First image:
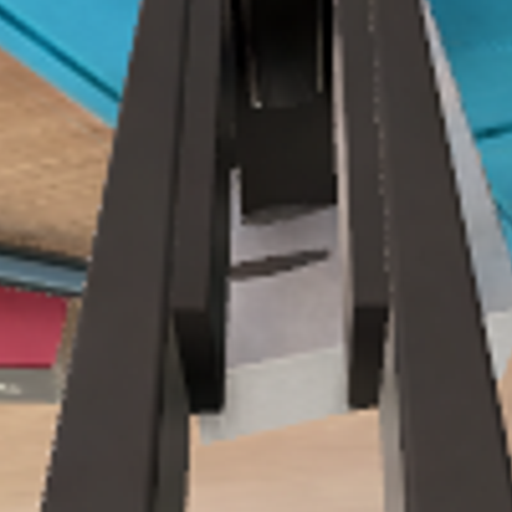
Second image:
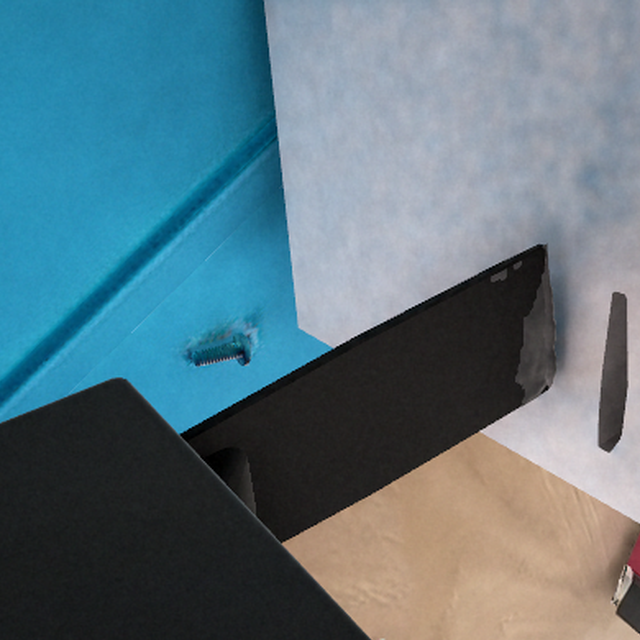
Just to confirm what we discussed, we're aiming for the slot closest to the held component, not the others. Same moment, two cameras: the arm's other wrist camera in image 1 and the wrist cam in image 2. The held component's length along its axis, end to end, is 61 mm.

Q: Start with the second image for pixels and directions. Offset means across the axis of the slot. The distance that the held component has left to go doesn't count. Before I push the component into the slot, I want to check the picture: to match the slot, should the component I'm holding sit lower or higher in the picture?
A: lower
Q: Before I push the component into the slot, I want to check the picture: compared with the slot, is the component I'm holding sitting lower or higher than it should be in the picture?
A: higher
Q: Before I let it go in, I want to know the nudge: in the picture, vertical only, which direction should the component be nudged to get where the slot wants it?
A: Down
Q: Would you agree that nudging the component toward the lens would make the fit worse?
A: No
